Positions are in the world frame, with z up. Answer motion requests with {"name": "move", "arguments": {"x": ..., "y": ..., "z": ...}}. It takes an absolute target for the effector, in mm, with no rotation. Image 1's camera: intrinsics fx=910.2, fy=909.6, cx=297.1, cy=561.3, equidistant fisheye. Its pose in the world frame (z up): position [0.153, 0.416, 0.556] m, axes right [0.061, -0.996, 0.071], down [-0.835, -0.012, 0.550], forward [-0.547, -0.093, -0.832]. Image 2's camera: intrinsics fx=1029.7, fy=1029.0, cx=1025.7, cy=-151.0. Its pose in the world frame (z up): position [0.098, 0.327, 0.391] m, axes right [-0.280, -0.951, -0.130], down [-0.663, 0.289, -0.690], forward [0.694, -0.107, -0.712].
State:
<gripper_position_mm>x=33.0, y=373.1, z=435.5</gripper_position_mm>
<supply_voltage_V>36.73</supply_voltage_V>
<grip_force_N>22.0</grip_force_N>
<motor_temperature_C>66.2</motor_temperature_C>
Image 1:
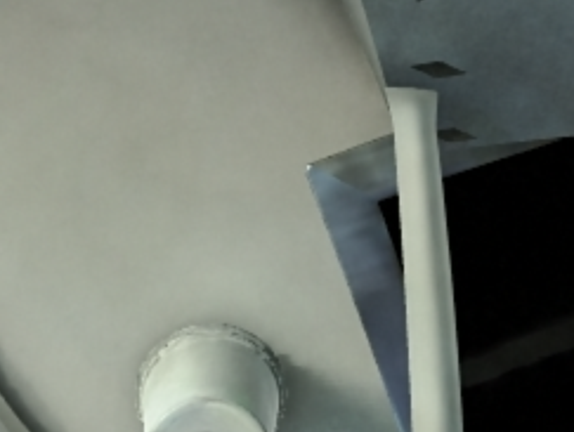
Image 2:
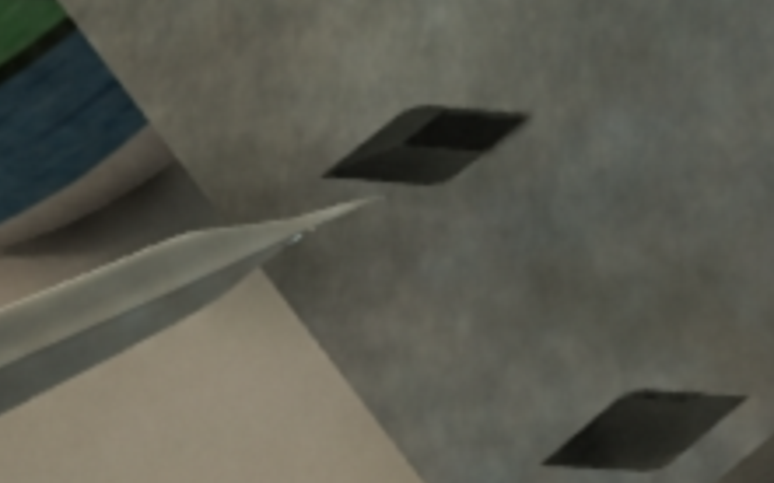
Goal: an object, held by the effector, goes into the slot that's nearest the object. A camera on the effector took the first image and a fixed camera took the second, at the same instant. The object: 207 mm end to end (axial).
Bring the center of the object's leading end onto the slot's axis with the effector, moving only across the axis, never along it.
{"name": "move", "arguments": {"x": 34.5, "y": 366.2, "z": 436.8}}
